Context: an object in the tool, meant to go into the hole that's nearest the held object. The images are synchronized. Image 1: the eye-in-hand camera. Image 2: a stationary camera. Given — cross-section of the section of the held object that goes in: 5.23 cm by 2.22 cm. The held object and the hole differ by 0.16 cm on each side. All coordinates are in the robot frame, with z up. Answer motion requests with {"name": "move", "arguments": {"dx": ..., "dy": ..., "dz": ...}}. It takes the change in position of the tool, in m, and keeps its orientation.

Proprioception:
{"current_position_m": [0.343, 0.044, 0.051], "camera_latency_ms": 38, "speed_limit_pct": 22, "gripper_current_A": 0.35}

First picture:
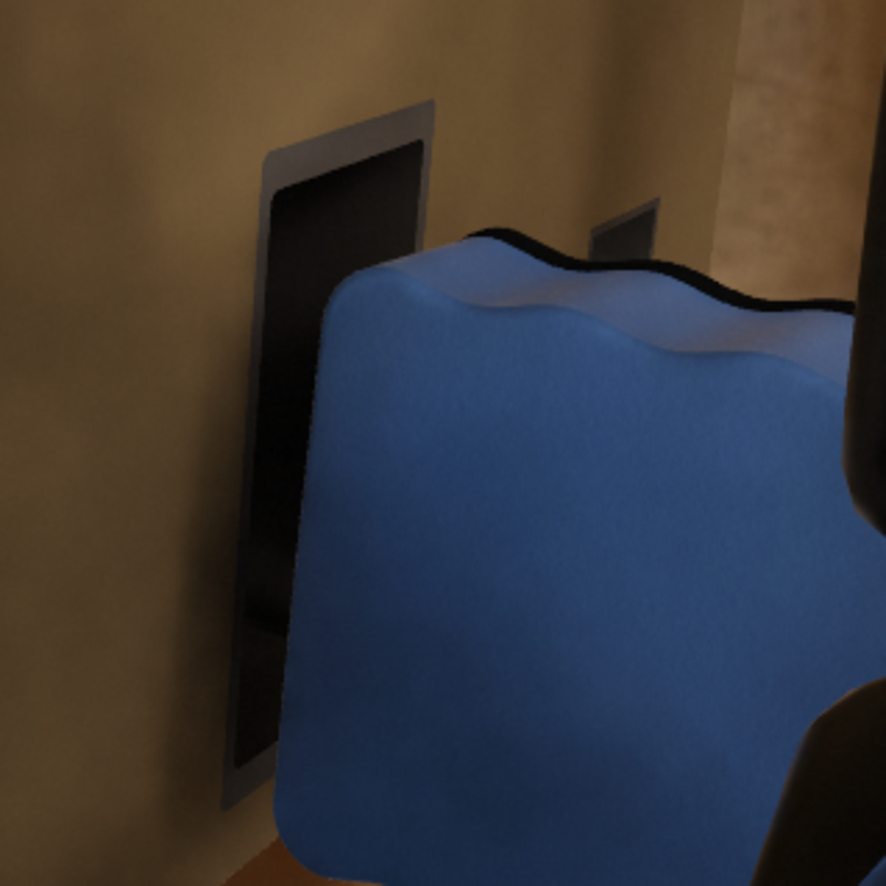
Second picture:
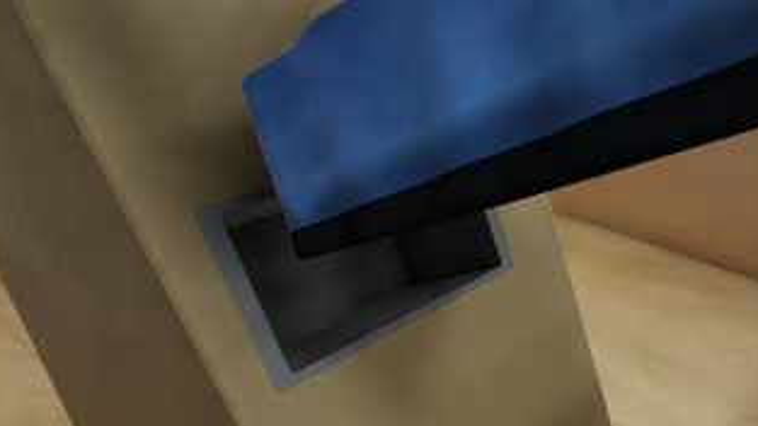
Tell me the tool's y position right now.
0.044 m
